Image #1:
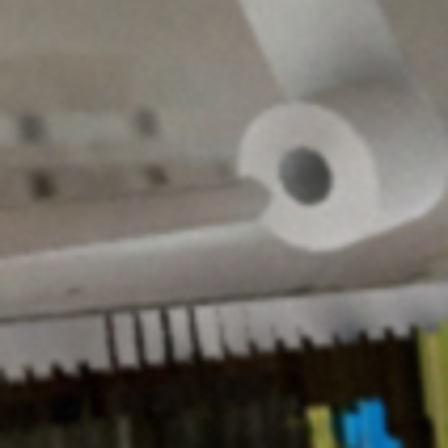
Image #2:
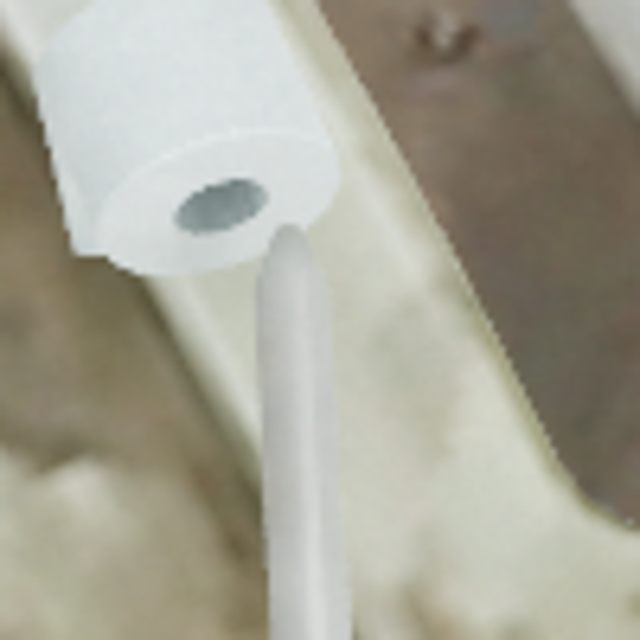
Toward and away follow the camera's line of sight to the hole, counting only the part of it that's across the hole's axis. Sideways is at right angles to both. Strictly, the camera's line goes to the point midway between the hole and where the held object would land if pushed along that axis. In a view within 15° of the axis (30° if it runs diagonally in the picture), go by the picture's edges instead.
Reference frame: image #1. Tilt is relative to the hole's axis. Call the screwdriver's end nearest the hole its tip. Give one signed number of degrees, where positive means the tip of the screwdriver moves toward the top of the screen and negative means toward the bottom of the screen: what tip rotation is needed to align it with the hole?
5
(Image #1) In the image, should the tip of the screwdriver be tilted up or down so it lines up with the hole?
up
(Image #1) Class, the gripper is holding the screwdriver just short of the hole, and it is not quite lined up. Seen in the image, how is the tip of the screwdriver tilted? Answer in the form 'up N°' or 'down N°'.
down 5°
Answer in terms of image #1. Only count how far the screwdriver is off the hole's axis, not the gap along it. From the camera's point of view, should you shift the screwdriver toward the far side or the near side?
The near side
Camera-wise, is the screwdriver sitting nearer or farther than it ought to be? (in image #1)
farther
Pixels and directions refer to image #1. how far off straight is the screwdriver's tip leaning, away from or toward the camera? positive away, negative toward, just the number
+15°
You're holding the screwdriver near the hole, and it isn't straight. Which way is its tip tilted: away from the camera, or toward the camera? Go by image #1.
away
